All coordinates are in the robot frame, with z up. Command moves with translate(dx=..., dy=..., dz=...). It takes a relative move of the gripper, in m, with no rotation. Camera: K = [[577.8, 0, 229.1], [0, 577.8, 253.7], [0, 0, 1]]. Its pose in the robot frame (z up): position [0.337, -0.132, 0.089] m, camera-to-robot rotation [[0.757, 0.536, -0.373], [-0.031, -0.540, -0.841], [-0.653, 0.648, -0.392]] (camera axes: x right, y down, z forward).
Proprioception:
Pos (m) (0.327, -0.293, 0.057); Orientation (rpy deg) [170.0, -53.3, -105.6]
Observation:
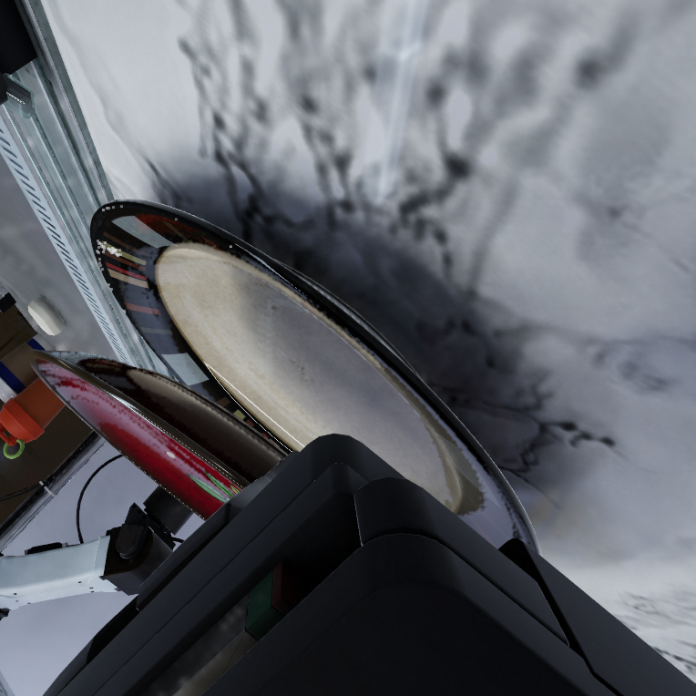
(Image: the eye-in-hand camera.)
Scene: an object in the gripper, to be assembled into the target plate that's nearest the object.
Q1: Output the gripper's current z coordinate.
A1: 0.057 m
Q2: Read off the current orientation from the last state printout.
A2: [170.0, -53.3, -105.6]
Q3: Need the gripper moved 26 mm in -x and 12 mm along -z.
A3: translate(dx=-0.026, dy=0.000, dz=-0.012)
